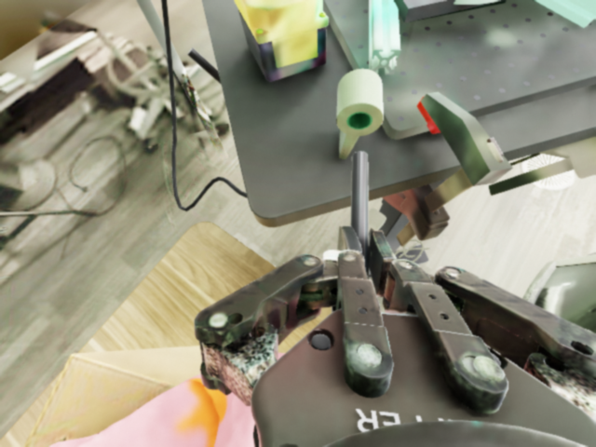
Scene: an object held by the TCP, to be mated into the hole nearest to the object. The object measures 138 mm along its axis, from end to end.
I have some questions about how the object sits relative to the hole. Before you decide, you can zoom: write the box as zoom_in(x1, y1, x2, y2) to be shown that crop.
zoom_in(280, 80, 410, 210)
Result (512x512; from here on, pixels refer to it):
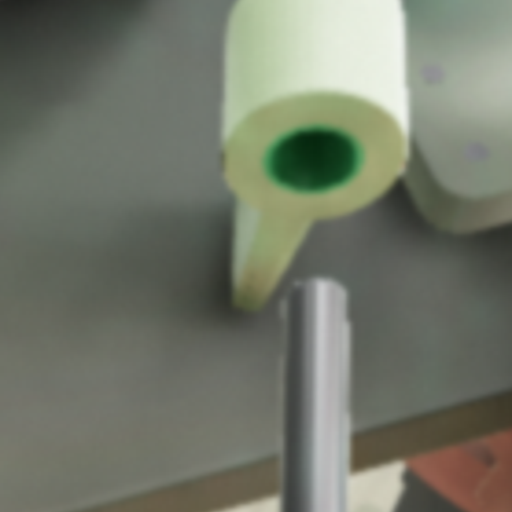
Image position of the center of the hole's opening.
[313, 160]
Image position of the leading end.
[314, 293]
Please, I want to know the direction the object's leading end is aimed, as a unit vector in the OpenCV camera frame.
[0.09, -0.91, 0.39]
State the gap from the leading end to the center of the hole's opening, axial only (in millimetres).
33.8
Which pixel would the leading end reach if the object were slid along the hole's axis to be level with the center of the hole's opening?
[314, 148]
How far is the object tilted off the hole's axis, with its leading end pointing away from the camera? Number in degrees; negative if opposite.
1.0
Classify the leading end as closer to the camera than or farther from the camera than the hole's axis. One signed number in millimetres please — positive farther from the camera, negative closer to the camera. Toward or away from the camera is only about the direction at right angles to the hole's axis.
-3.3
